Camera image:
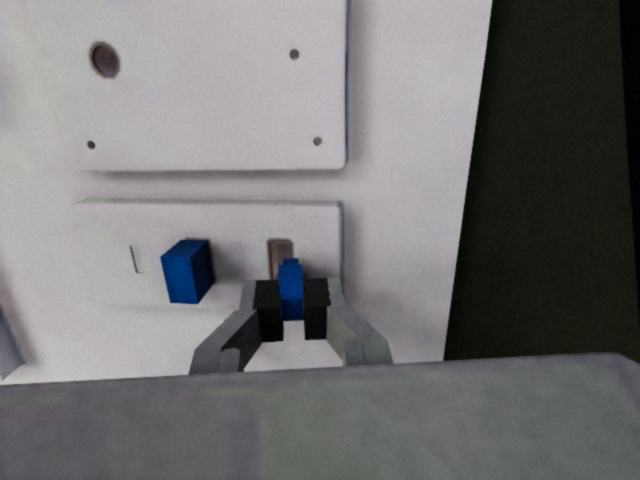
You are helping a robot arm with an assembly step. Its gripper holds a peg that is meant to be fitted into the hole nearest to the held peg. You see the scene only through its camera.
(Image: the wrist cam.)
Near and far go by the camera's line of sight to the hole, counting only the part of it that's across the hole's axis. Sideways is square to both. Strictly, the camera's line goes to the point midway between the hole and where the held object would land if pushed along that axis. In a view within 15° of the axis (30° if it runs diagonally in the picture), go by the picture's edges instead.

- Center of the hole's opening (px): [280, 263]
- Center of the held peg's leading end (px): [291, 277]
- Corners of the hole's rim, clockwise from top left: [269, 241], [289, 241], [292, 284], [272, 283]
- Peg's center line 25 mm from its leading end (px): [291, 309]
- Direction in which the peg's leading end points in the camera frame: [-0.07, -0.38, 0.92]
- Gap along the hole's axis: 2 mm
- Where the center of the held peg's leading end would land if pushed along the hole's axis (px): [292, 274]
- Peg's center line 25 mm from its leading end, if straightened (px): [280, 309]
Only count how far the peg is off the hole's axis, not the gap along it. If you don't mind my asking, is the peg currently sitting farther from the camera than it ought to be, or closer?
farther
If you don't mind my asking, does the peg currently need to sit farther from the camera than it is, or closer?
closer
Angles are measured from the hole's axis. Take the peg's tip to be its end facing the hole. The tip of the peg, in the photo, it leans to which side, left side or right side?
left
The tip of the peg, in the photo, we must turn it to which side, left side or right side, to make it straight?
right
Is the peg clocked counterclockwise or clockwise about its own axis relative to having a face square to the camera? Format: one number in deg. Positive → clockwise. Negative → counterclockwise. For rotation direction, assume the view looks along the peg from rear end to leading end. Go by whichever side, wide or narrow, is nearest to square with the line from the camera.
-3
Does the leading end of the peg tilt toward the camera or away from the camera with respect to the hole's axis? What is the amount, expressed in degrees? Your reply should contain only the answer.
Away, 4°
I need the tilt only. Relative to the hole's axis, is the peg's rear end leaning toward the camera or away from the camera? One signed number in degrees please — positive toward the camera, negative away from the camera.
4
